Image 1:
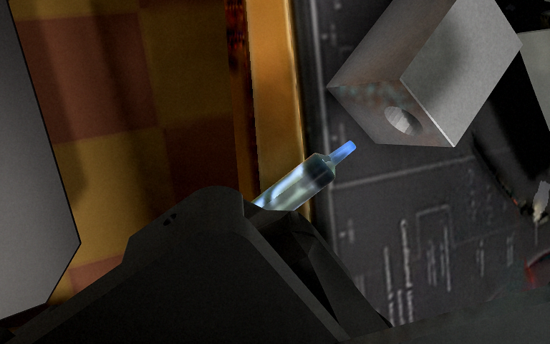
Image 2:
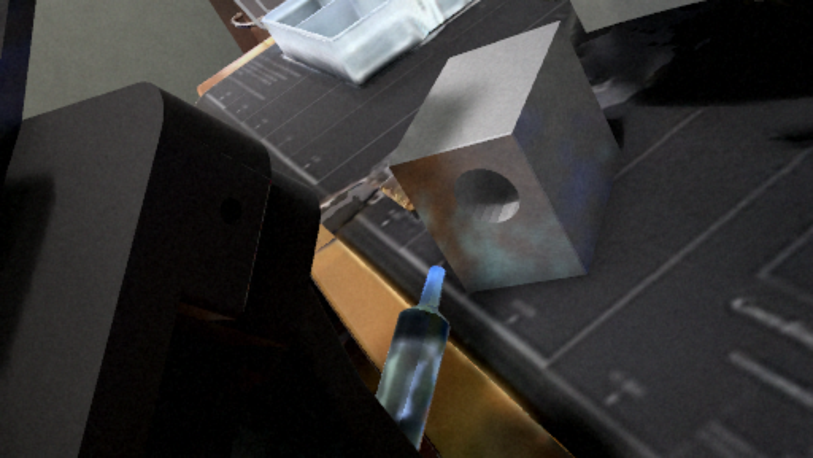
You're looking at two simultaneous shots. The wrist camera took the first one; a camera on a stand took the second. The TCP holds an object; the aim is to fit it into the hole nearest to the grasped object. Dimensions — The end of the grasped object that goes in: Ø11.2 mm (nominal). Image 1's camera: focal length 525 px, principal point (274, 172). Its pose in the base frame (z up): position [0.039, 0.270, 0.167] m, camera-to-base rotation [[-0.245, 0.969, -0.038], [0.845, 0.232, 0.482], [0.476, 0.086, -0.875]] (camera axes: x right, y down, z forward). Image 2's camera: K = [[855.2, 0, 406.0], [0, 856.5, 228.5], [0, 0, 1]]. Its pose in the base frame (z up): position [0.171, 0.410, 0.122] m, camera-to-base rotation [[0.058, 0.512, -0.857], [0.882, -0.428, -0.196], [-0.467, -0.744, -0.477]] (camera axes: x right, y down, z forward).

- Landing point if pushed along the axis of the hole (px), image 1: (381, 105)
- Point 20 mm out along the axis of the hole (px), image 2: (460, 256)
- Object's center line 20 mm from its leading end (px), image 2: (415, 354)
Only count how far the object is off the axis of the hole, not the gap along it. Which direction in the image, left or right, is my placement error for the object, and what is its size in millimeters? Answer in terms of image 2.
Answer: Left, 3.2 mm
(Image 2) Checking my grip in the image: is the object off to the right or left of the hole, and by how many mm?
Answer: Left, 3.2 mm
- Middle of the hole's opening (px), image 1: (403, 121)
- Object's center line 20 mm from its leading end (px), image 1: (306, 179)
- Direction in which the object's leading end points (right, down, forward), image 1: [0.79, -0.61, -0.01]
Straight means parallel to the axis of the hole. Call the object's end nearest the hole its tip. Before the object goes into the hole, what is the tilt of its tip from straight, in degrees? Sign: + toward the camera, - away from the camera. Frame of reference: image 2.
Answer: +19°
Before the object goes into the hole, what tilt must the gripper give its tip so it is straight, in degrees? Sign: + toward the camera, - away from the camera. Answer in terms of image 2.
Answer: -19°
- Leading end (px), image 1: (353, 143)
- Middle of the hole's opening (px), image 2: (486, 196)
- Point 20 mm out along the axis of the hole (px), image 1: (372, 165)
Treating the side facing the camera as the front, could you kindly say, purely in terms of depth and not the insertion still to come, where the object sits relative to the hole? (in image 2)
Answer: Behind it
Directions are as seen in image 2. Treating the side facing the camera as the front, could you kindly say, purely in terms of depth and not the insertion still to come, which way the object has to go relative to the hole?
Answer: Toward the front
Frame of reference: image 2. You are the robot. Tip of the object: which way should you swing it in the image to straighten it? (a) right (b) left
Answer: a
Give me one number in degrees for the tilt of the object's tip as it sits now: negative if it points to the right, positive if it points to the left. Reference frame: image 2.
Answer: +8°
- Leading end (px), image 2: (438, 268)
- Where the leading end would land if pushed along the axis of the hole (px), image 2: (462, 216)
